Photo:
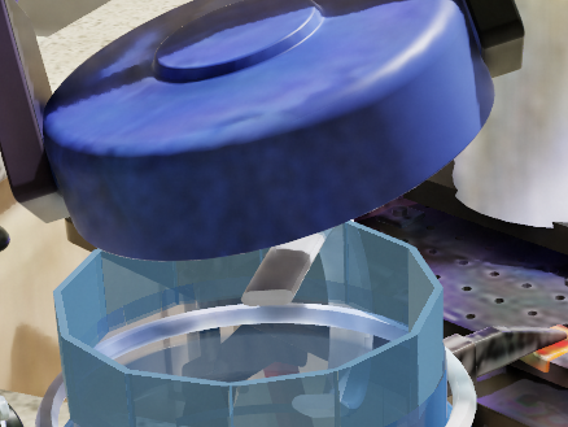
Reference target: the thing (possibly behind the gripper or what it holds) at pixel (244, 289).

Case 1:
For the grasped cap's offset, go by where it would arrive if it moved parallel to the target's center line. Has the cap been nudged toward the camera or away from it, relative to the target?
Away from it
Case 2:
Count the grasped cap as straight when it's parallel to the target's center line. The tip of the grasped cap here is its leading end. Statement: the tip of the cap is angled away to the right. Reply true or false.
true
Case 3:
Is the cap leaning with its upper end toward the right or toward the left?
Its upper end is leaning toward the left.
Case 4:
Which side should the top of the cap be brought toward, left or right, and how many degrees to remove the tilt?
Right, 15°
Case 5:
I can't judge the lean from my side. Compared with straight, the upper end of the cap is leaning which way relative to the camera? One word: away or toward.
toward
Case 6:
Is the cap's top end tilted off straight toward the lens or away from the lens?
Toward the lens, 4 degrees.
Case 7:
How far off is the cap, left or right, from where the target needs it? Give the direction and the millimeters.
7.5 mm right
